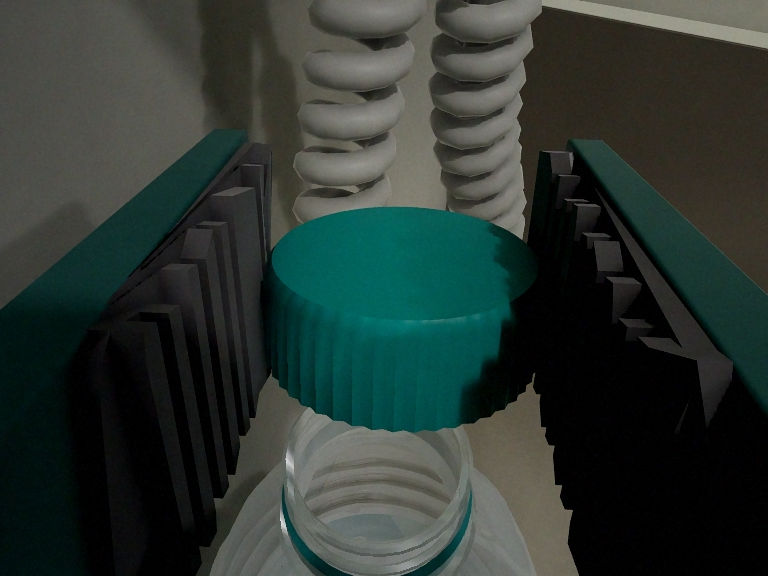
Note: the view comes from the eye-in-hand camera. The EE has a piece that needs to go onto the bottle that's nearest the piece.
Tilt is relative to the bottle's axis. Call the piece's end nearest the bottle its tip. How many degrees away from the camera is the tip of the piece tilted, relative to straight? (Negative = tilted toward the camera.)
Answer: -21°
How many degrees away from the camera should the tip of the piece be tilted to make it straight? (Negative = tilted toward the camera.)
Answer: 21°
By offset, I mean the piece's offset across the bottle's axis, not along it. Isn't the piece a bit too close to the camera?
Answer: No
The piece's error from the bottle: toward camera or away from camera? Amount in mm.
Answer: Away from camera, 2.6 mm.
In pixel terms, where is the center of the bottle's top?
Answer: [377, 455]
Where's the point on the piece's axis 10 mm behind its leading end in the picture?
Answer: [403, 269]
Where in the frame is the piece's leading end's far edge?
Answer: [402, 283]
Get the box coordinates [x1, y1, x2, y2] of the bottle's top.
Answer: [281, 374, 474, 554]
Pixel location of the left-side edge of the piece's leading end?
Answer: [268, 339]
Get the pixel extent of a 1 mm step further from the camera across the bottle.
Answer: 6.4
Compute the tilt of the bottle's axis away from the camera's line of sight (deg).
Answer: 27
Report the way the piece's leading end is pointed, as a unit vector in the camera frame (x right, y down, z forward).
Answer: [-0.02, 0.88, 0.47]
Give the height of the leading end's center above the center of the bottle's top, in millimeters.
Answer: 23.7
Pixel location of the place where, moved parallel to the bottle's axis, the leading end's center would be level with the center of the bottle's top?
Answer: [394, 440]
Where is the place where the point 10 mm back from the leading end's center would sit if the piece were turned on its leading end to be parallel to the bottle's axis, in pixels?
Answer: [404, 289]
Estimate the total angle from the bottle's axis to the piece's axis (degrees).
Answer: 21
